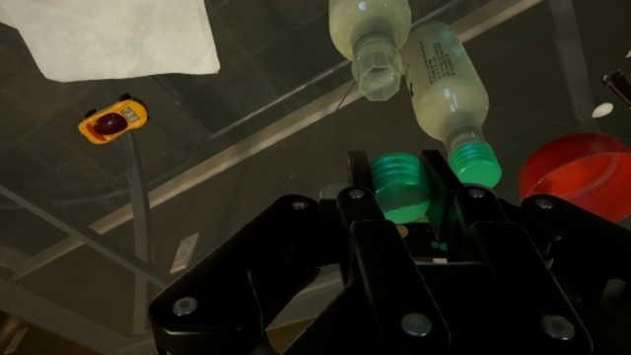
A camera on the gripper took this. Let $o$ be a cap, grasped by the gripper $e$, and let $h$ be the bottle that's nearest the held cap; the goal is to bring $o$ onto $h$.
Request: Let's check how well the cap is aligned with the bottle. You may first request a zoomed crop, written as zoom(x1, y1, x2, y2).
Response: zoom(290, 40, 490, 240)
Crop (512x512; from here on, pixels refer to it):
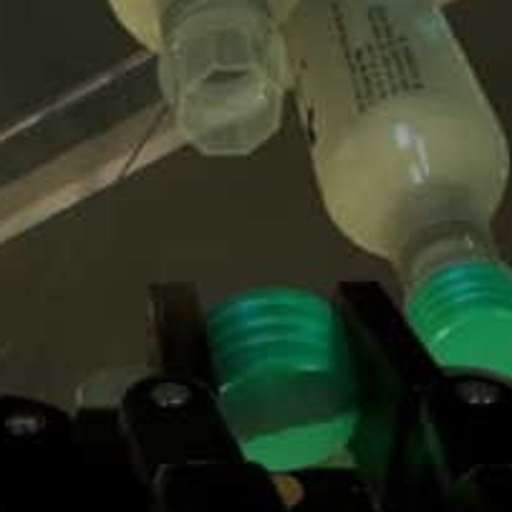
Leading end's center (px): (264, 343)
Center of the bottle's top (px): (229, 111)
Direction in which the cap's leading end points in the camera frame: [0.02, -0.71, 0.71]
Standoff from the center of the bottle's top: 44 mm
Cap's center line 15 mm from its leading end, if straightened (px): (275, 410)
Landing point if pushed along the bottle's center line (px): (239, 190)
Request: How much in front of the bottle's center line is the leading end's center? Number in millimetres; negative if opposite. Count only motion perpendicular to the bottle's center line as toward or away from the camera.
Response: -18
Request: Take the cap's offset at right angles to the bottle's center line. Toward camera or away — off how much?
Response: 18 mm away from the camera.
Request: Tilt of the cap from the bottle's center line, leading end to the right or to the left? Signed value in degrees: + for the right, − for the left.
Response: 0
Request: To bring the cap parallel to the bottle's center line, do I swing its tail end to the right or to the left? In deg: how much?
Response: 0°
